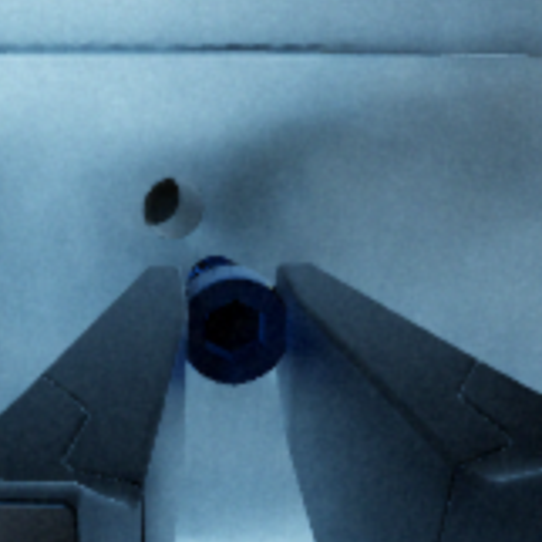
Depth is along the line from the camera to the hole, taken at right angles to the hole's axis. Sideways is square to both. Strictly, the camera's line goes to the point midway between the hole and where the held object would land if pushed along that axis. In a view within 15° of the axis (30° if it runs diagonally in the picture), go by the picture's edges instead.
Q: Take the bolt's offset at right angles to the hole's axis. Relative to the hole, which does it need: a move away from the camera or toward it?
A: toward
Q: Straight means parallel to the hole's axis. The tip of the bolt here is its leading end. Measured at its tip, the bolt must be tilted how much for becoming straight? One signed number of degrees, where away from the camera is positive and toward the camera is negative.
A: -11°
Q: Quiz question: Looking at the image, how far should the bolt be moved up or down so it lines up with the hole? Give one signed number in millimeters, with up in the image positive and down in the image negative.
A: +6 mm
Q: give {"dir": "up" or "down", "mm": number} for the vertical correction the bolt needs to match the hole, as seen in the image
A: {"dir": "up", "mm": 6}
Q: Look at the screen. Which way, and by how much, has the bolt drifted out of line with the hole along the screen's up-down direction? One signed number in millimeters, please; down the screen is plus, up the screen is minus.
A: +6 mm
